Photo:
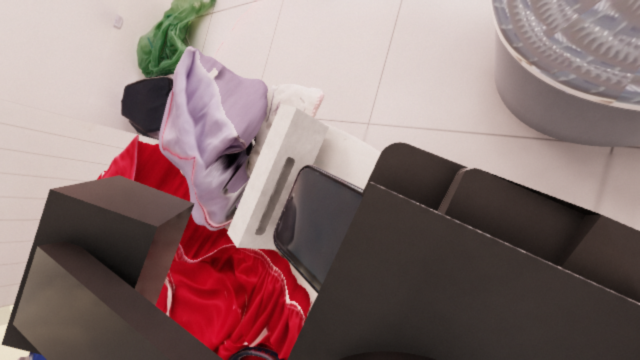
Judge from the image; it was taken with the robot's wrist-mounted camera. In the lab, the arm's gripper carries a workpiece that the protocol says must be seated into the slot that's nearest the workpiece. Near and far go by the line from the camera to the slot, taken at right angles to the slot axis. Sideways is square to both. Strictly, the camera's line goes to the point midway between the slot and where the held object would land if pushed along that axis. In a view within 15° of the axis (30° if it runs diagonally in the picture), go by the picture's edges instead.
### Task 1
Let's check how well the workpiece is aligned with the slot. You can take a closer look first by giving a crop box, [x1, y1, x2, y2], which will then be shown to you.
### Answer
[210, 120, 360, 270]
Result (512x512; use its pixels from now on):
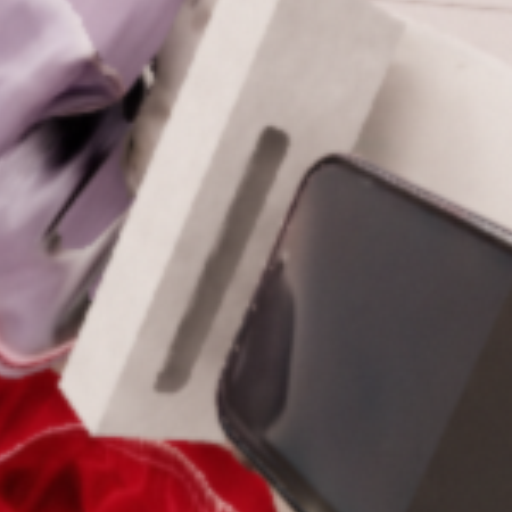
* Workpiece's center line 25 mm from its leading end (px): (318, 318)
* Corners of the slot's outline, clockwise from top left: (265, 123), (294, 134), (181, 395), (150, 392)
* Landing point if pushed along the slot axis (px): (237, 255)
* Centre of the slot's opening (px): (222, 263)
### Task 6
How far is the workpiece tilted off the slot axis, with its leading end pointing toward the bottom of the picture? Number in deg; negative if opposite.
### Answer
1
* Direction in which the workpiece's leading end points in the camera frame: [-0.61, -0.33, 0.71]
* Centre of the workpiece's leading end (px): (267, 279)
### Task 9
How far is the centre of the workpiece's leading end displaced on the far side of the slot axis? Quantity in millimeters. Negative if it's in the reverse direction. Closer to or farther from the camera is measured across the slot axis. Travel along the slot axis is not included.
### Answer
2.2
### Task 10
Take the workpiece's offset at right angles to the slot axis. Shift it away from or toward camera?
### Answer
Toward
